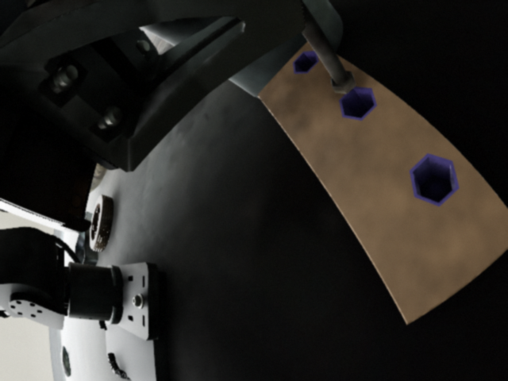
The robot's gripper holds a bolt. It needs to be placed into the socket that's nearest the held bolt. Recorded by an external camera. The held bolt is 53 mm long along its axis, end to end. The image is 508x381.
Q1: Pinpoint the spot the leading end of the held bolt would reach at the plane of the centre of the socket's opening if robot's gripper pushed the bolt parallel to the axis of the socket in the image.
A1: (348, 90)
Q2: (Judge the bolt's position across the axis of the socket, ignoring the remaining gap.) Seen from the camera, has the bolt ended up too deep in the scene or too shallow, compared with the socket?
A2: Too deep
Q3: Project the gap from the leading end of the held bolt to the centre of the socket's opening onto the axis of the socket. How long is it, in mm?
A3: 3.2 mm
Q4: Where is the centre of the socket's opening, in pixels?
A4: (357, 102)
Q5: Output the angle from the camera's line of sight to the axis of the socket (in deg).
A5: 39 deg
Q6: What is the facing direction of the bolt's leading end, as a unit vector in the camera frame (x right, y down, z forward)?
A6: [0.60, 0.29, 0.74]
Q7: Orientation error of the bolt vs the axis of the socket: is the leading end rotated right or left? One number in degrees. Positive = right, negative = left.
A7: -6
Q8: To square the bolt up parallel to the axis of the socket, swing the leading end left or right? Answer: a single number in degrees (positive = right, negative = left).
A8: +6
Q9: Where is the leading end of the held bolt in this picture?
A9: (345, 85)
